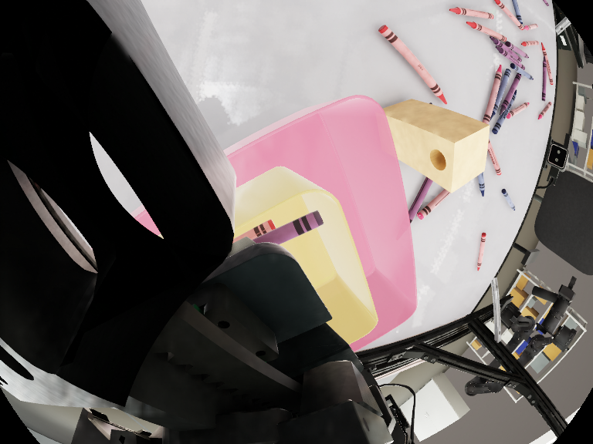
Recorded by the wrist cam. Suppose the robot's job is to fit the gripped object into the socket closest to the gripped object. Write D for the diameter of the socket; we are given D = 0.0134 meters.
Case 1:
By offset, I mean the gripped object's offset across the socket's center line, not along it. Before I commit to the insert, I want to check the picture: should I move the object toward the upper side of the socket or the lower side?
Move it toward the lower side in the picture.

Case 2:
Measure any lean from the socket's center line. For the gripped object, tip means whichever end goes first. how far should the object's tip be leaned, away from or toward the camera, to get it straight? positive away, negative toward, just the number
+8.7°

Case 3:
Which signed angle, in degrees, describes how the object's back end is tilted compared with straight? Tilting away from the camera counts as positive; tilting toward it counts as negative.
+8.7°

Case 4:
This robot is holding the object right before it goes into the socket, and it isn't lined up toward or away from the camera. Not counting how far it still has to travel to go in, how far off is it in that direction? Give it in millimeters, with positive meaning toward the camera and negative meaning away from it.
-3.8 mm

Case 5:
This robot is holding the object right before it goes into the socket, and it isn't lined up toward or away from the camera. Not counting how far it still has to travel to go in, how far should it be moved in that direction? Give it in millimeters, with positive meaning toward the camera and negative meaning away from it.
+3.8 mm

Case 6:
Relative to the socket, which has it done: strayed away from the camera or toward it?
away
